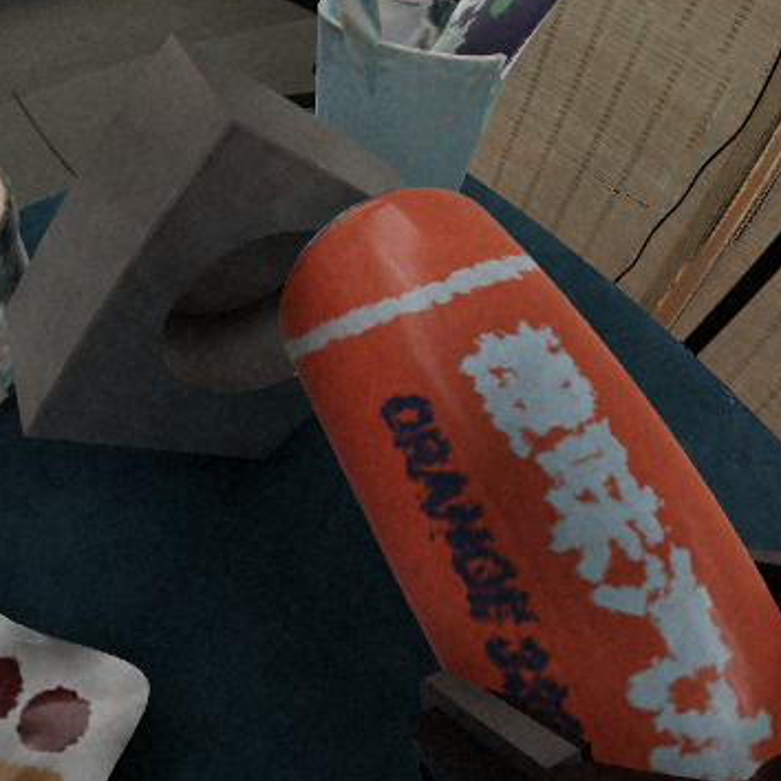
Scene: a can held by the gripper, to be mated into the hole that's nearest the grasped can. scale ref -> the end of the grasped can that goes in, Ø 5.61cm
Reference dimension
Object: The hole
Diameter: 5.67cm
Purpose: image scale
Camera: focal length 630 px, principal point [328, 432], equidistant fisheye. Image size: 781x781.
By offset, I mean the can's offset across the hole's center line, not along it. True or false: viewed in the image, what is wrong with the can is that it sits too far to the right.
True

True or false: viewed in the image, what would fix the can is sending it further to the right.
False

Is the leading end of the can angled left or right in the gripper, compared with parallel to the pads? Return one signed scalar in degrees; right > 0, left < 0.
-2

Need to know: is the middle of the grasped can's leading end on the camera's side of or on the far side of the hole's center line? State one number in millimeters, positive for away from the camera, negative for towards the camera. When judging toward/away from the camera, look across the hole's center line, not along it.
-9

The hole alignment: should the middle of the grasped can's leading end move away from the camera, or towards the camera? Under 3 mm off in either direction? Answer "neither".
away

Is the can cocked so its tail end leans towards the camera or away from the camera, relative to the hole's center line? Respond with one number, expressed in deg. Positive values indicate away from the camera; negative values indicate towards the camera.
-1
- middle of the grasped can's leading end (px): [381, 273]
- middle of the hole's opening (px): [270, 320]
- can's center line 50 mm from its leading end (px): [497, 448]
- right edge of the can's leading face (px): [473, 222]
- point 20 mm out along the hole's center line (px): [301, 378]
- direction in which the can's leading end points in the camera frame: [-0.40, -0.79, 0.47]
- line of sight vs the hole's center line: 51 degrees
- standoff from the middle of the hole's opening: 12 mm
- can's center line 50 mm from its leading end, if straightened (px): [499, 449]
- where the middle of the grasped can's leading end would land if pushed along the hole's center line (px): [358, 239]
